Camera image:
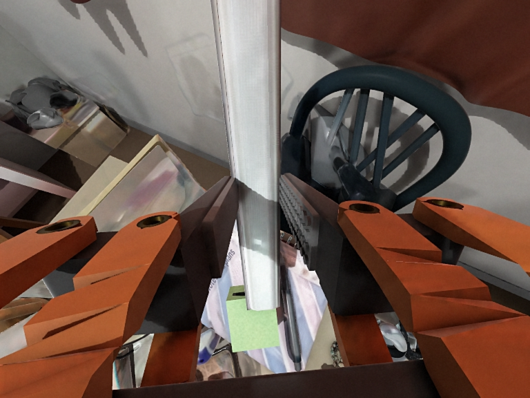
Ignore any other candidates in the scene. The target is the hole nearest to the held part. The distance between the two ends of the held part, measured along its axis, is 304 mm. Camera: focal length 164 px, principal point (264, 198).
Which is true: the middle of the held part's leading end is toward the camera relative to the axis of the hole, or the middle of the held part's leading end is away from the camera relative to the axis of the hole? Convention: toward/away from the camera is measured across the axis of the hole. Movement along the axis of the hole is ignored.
toward
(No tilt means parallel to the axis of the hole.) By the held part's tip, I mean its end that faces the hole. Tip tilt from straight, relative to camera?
19° away from the camera.
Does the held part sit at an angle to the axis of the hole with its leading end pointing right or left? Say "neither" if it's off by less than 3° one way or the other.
neither
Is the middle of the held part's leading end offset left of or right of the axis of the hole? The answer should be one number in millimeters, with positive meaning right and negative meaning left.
11.4
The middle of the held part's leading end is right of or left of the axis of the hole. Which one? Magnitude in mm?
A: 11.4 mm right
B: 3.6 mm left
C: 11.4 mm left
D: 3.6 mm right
A
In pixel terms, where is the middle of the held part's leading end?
(263, 308)
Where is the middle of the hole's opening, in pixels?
(250, 292)
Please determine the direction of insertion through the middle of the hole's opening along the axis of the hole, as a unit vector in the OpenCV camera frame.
[0.10, 0.99, 0.09]
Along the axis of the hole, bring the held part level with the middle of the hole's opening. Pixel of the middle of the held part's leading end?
(263, 311)
